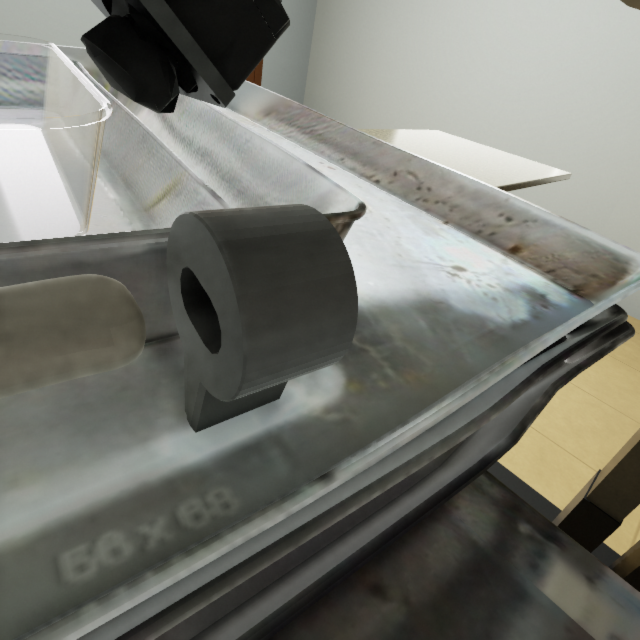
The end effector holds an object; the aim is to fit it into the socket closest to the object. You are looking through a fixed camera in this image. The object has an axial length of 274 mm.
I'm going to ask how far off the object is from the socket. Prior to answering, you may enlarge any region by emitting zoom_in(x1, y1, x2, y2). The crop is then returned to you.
zoom_in(0, 130, 350, 480)
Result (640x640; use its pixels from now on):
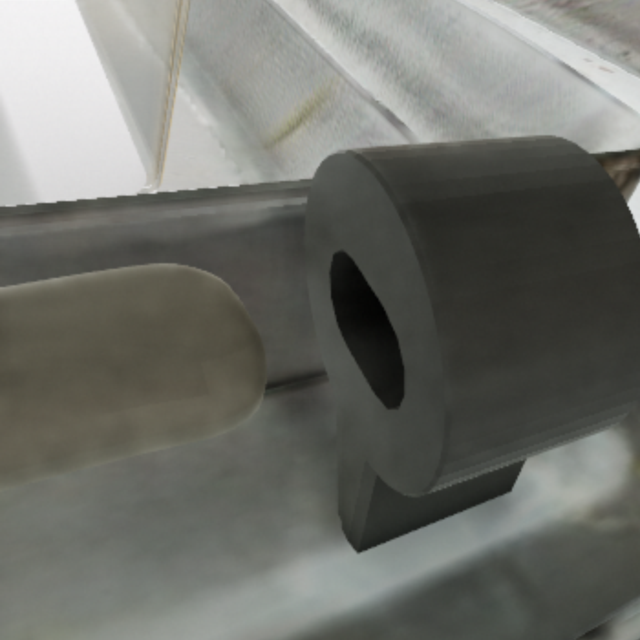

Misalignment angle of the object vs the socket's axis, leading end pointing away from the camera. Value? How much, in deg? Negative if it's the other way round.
1

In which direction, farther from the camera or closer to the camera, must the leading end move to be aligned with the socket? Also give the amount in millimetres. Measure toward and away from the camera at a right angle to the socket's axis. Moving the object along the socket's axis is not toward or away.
1 mm closer

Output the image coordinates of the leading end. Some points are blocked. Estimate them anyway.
x=251, y=334

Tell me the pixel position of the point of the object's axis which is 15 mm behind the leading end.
x=124, y=364

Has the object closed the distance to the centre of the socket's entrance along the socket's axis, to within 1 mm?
No

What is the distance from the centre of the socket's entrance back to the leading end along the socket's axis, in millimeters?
15

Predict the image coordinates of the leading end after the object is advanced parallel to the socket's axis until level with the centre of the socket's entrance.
x=357, y=313

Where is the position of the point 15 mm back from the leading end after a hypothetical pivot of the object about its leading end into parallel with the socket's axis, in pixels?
x=122, y=359

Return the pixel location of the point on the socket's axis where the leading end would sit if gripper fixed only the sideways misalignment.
x=257, y=351
